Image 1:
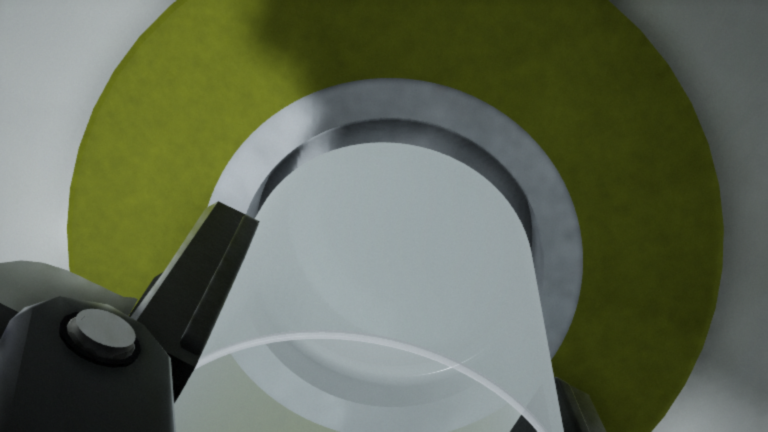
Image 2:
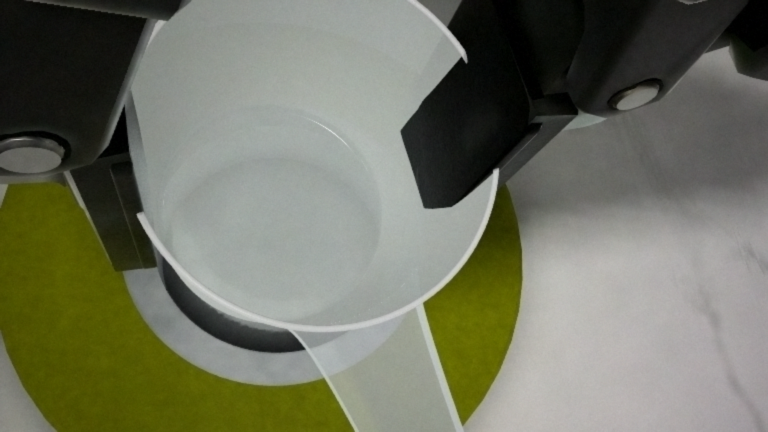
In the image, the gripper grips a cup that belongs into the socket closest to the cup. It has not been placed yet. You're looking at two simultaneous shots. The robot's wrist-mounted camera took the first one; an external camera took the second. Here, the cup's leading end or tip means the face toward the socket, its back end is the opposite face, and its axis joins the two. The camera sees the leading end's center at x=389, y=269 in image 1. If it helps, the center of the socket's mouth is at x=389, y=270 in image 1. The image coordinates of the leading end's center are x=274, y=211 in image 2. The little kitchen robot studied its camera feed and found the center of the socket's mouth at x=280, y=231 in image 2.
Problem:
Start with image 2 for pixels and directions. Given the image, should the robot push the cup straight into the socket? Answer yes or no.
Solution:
No. Swing the cup's back end 6.3 degrees to the left and 10.7 degrees away from the viewer, pivoting on its leading end. Then guide it straight in.
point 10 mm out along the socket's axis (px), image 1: x=387, y=293
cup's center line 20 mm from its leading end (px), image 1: x=375, y=349
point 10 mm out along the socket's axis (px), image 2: x=282, y=212
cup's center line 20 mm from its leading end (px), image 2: x=290, y=188
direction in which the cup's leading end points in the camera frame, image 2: [-0.29, 0.18, 0.94]
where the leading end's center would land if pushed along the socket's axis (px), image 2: x=273, y=222
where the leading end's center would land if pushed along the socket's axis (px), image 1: x=390, y=256
